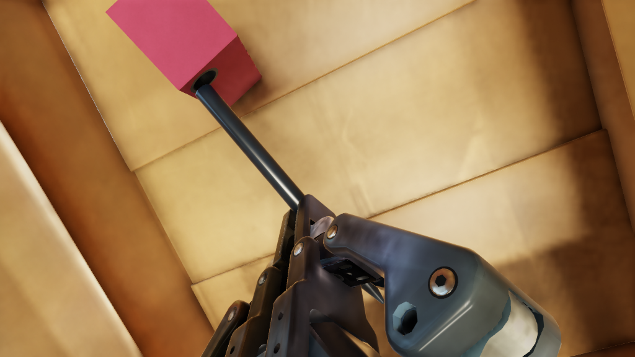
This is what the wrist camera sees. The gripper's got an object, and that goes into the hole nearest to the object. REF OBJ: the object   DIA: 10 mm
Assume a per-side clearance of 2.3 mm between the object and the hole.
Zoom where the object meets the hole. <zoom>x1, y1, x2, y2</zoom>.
<zoom>160, 60, 260, 160</zoom>
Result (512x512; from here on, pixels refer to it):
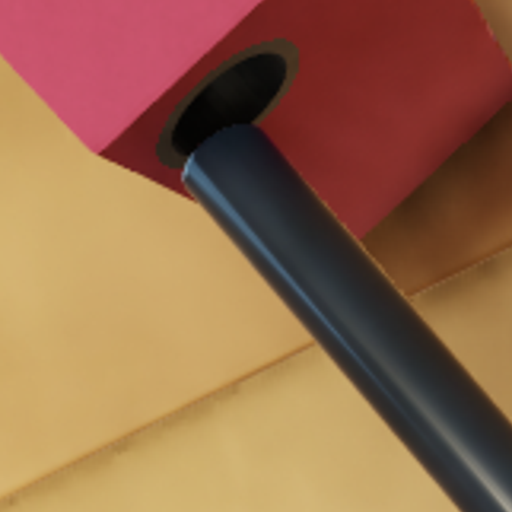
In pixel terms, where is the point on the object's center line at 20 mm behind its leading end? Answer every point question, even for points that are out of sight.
[345, 301]
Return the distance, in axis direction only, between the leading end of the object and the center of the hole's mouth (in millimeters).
3
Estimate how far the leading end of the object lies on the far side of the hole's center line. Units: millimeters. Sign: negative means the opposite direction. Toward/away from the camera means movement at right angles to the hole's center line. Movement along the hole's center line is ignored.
+2
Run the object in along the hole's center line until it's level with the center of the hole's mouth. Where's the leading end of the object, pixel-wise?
[204, 136]
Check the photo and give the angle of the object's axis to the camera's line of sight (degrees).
61
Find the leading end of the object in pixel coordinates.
[222, 156]
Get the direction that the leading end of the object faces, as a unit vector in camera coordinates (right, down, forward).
[-0.65, -0.76, 0.06]
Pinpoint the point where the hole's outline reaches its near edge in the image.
[210, 82]
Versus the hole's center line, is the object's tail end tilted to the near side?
Yes
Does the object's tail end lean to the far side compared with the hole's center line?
No
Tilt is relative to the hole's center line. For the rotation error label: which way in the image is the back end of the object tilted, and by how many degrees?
Left, 2°
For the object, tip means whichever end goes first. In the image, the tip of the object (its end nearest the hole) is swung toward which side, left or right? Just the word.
right
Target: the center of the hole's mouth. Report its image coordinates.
[230, 105]
